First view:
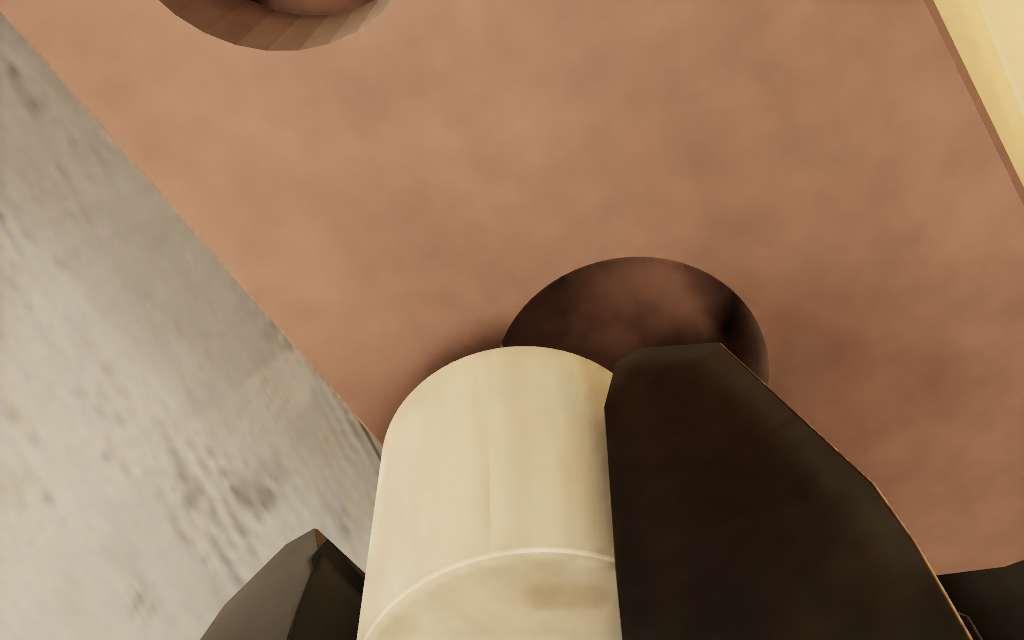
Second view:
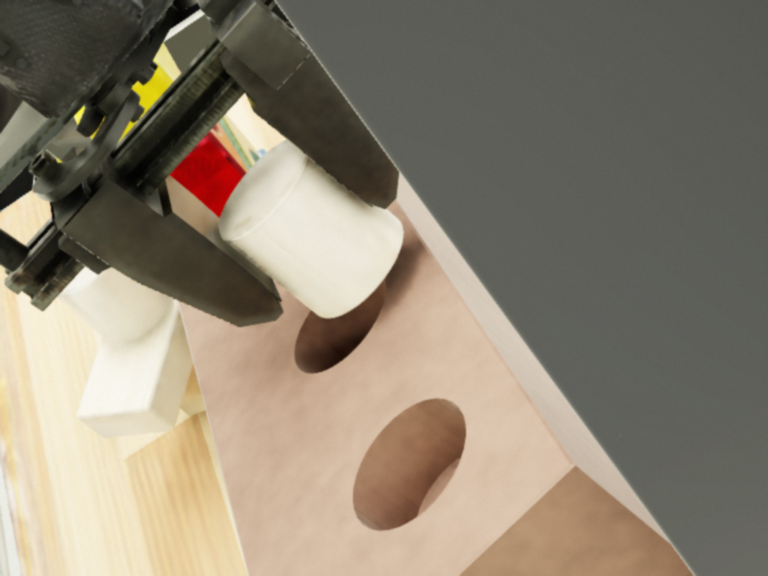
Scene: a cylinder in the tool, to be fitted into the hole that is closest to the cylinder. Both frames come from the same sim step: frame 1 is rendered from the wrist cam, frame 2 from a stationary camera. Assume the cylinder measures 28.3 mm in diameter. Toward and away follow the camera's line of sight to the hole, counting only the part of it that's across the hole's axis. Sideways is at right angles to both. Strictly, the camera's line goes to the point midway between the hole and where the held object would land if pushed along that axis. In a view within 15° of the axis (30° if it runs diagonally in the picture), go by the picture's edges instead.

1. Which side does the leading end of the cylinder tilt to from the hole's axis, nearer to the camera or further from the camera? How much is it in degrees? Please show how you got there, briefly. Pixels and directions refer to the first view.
If it were straight, the cylinder would be seen about 34° from end-on
It's seen about 36° from end-on
Its back end leans 36 - 34 = 2° further from the camera, so its leading end points nearer to the camera
Answer: 2° nearer
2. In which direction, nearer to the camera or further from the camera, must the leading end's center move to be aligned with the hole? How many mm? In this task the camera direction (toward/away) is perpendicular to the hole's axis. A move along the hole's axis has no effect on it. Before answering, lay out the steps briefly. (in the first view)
The first view: leading end at (520, 464), hole at (630, 383)
The second view: leading end at (358, 267), hole at (339, 320)
Let g be the gap along the axis, d the offset away from the first view's camera, and s the offset to the right in the first view
s ≈ -12.4 mm
In the first view it looks 5.8 mm out along the axis: 0.51 g + 0.86 d + 0.09 s = 5.8
In the second view it looks 3.9 mm out along the axis: 0.88 g + 0.36 d + 0.3 s = 3.9
Solving: g = 7.1 mm, d = 3.8 mm
Answer: 3.8 mm nearer
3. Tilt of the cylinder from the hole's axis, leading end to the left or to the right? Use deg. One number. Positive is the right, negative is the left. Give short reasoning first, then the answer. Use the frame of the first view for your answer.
Leading end at (520, 464)
20 mm back along its center line: (529, 601)
If it were straight, that would be at (523, 597)
The difference has a component of 5.7 px to the right
At about 11.68 px/mm, that's 5.7 / 11.68 = 0.5 mm
Its back end leans asin(0.5 / 20) = 1° that way, so its leading end points to the left
Answer: -1
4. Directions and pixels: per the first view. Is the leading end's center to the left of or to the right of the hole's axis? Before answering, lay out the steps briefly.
Leading end at (520, 464), hole at (630, 383)
Gap along the axis ≈ 7.1 mm
Pushed straight in, it lands at (519, 426)
Its miss has a component of 115.4 px to the left
Scale that way ≈ 9.3 px/mm
Offset = 115.4 / 9.3 = 12.4 mm
Answer: Left
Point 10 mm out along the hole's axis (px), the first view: (641, 434)
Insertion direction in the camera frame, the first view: [0.00, -0.44, 0.90]
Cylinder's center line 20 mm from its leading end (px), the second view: (295, 215)
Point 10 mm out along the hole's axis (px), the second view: (309, 296)
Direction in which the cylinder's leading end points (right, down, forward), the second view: [0.69, 0.57, 0.45]
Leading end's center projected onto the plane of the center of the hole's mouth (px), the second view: (380, 285)
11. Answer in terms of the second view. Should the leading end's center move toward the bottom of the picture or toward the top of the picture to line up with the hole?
Down
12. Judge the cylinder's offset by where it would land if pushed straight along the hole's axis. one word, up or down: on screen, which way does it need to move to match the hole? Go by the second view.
down
